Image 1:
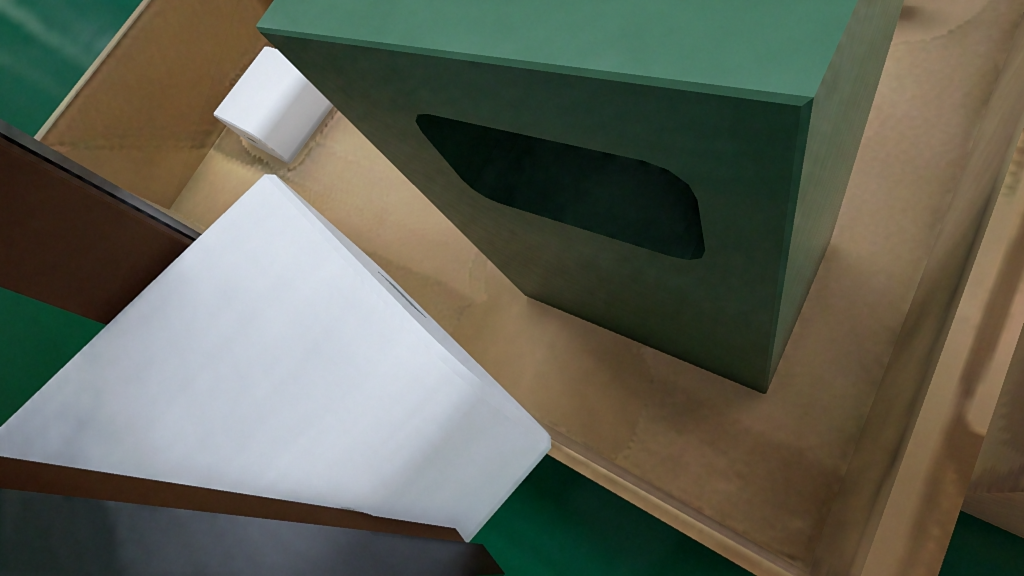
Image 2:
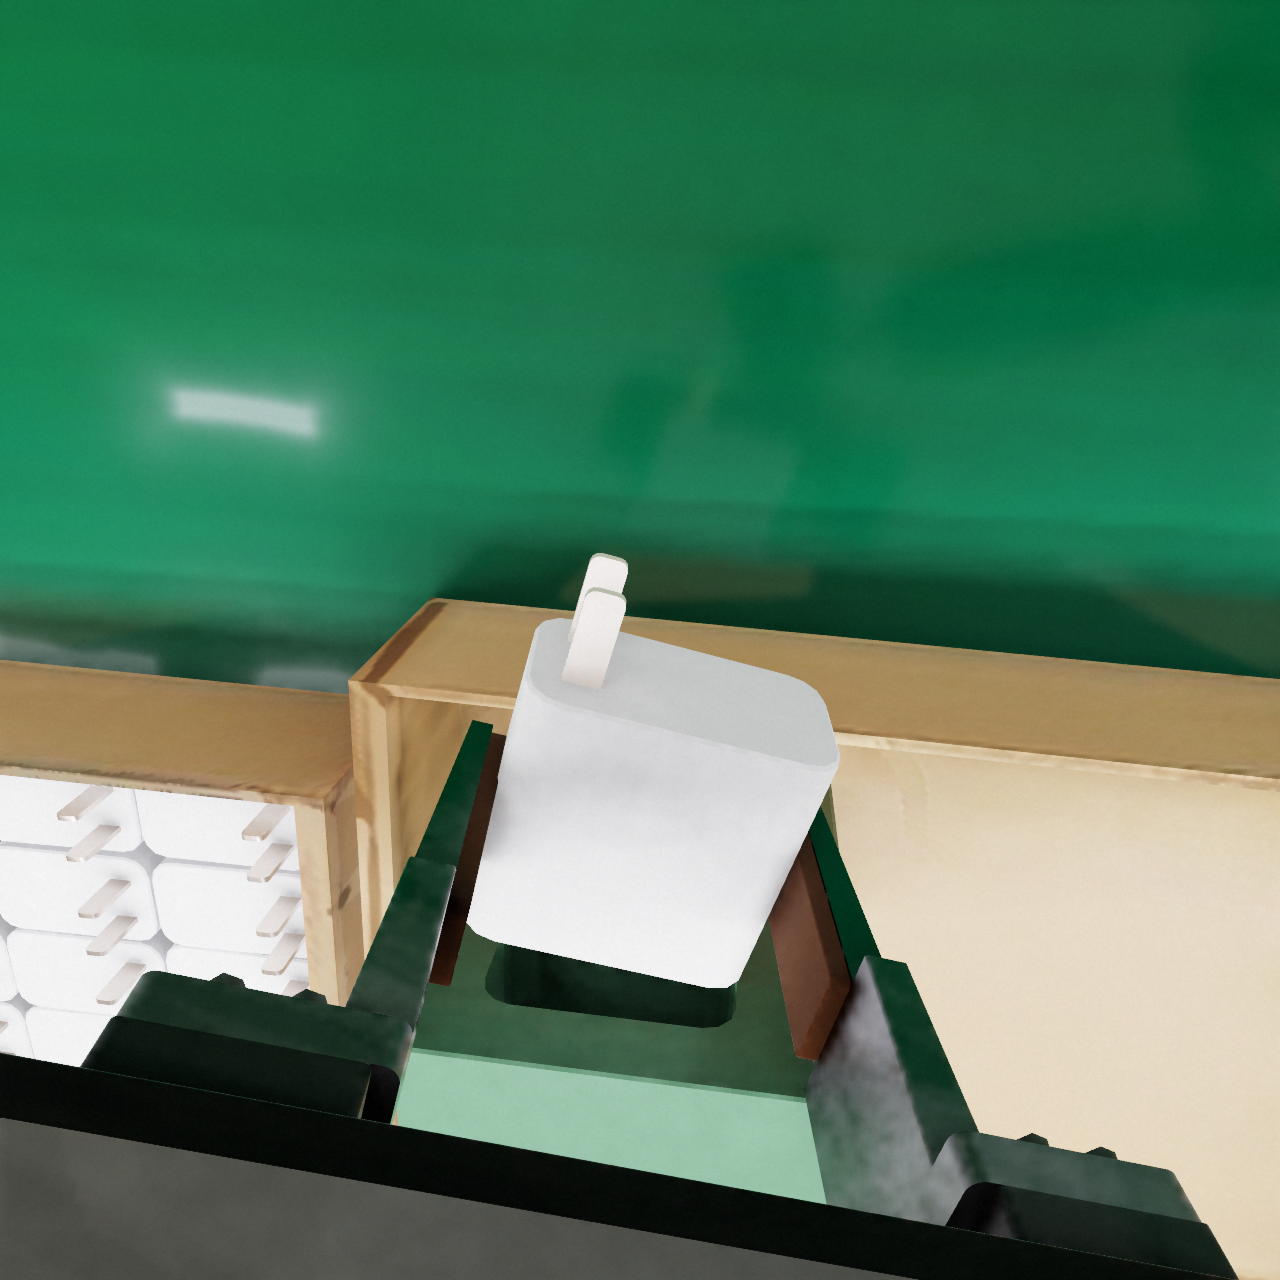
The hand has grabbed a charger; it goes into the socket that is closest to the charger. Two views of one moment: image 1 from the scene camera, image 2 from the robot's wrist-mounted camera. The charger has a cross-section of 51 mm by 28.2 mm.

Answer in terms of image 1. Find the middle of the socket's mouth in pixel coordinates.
[553, 187]
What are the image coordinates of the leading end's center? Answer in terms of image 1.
[401, 293]
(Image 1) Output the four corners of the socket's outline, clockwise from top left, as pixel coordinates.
[401, 107], [693, 171], [708, 268], [475, 196]
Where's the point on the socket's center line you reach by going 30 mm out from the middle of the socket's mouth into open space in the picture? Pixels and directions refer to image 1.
[470, 341]
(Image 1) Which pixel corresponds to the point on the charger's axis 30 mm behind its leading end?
[229, 471]
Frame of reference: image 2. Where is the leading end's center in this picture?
[604, 910]
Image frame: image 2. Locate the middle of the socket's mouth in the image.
[614, 967]
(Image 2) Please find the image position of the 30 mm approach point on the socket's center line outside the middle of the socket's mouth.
[620, 847]
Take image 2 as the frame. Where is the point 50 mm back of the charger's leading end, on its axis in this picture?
[686, 685]
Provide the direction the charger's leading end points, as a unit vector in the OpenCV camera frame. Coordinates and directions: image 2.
[-0.28, 0.84, 0.46]
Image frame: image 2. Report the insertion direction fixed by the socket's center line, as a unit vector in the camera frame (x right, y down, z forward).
[-0.05, 0.93, 0.37]
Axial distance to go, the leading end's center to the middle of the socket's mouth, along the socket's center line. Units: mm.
29.5 mm
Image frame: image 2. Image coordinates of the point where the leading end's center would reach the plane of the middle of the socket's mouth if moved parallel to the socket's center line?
[599, 1036]
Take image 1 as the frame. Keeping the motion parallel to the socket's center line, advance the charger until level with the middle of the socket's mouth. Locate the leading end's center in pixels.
[507, 109]
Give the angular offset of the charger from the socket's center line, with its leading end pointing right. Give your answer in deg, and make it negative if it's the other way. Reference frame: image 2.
-13
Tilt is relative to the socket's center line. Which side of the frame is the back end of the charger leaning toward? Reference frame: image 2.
Right
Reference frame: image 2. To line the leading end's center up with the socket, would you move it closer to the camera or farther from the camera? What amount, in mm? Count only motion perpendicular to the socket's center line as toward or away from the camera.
farther, 20.2 mm
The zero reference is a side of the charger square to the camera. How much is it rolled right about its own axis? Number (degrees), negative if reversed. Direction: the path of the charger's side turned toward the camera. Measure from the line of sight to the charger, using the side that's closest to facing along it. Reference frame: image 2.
12
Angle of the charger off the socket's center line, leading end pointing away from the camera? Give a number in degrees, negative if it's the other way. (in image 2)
7
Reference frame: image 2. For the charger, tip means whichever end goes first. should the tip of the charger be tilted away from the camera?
no
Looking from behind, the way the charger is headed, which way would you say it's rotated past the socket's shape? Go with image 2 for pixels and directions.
Counterclockwise.
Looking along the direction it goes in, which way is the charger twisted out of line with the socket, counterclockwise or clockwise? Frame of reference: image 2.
It's twisted 7° counterclockwise out of line.
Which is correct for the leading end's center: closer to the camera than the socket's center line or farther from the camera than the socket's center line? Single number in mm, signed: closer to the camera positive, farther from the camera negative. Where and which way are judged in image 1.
16.4
